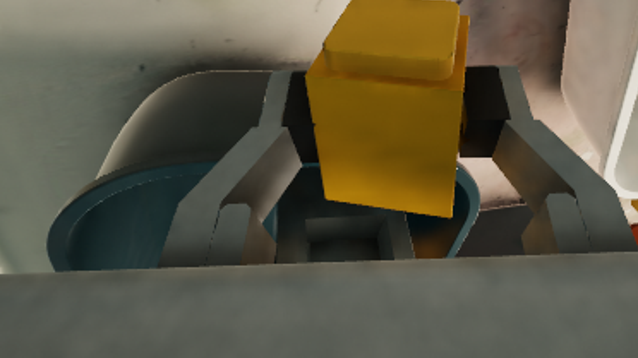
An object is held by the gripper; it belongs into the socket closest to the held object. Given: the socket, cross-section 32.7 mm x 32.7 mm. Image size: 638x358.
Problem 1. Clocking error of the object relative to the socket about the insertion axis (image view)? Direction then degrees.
CW 23 deg
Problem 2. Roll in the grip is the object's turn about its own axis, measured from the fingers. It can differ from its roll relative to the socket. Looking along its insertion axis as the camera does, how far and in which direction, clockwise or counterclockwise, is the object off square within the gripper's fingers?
It's 12° clockwise off square in the fingers.
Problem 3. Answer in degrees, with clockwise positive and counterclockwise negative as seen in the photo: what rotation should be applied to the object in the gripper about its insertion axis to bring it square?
-12°
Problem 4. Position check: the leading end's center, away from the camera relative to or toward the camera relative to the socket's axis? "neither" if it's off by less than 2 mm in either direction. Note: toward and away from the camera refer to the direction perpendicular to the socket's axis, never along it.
toward
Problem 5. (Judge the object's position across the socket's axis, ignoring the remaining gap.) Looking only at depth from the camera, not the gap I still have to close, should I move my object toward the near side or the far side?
Toward the far side.
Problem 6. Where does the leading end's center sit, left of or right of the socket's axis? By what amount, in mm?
right, 4.1 mm
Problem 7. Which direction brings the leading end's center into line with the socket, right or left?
left
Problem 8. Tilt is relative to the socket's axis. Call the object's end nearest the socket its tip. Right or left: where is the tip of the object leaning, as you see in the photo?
right
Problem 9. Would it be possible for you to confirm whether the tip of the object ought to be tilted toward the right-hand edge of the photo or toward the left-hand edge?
It ought to be tilted toward the left-hand edge.
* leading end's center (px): x=398, y=160
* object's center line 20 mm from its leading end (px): x=397, y=103
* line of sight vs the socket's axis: 29°
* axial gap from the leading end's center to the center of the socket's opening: 64.3 mm
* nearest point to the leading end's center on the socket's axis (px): x=389, y=141
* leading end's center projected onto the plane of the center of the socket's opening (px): x=357, y=274
